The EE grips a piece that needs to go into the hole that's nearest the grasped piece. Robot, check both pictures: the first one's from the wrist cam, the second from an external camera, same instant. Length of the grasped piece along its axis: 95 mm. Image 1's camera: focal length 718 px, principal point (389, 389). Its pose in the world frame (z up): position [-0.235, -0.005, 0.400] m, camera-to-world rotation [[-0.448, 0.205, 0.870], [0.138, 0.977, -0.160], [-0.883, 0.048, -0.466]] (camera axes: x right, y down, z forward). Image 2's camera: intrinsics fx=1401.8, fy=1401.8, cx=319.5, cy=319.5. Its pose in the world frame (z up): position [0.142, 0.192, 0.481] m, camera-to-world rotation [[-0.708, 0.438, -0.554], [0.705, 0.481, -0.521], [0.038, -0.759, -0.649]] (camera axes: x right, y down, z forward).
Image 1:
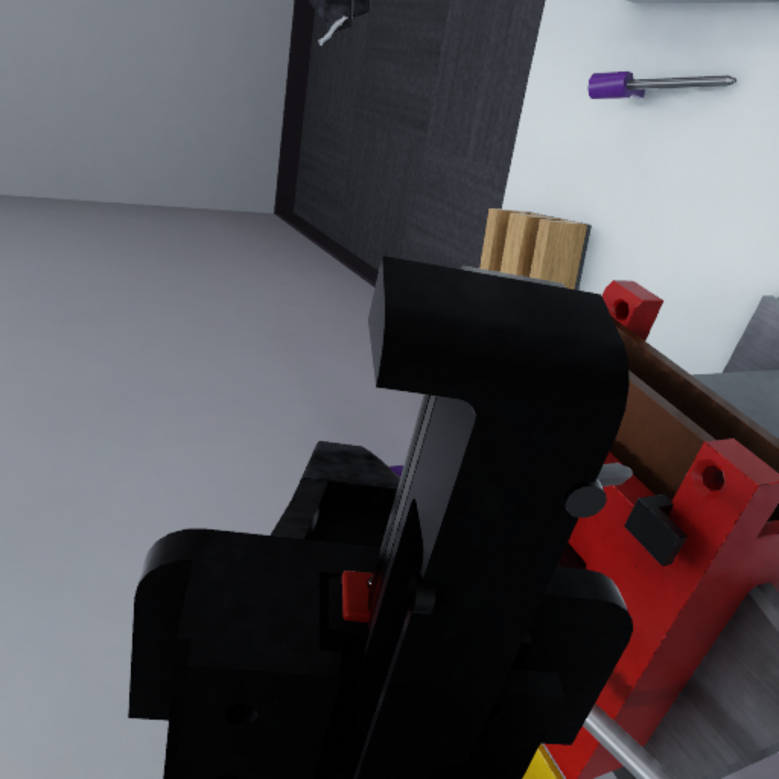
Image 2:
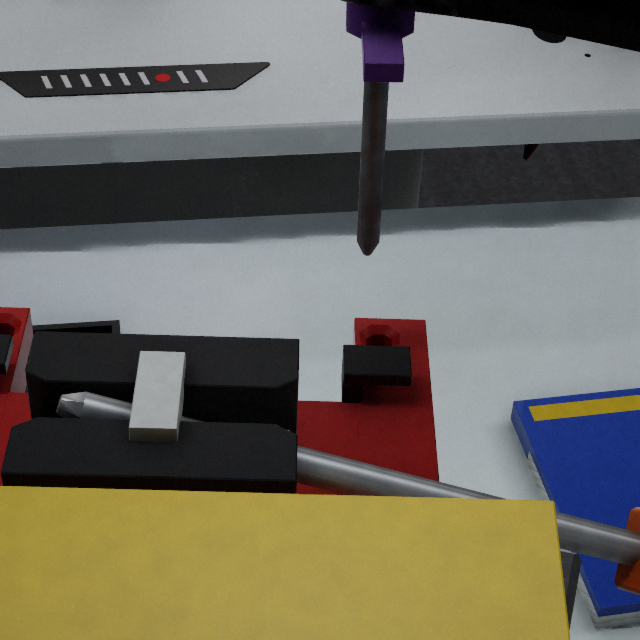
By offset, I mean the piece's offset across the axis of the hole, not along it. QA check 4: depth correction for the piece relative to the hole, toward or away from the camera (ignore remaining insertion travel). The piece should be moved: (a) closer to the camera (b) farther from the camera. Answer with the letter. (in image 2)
a

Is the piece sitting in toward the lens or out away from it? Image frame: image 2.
out

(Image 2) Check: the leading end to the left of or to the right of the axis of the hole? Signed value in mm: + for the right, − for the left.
-5.3

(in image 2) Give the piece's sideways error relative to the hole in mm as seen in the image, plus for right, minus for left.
-5.3 mm

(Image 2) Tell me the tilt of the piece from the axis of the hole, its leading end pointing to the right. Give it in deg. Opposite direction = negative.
1

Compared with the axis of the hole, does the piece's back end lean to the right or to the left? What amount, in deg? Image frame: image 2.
left, 1°

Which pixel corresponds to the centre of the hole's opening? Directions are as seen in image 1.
(708, 479)

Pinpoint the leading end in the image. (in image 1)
(630, 472)

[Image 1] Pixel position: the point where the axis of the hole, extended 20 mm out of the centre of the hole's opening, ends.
(660, 486)

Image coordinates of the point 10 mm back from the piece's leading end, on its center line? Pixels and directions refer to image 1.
(603, 475)

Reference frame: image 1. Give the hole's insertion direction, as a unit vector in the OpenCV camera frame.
[0.88, -0.05, 0.47]

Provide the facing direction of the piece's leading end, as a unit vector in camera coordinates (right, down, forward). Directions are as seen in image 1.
[0.89, -0.04, 0.45]

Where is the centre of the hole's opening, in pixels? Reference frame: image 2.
(379, 337)

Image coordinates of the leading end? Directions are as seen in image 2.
(367, 253)

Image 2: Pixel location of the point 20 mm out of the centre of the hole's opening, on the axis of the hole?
(384, 282)

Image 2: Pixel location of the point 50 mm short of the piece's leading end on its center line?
(375, 94)

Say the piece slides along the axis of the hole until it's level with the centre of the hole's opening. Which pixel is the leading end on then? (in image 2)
(361, 332)

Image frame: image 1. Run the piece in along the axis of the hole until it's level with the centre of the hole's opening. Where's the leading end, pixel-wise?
(698, 462)
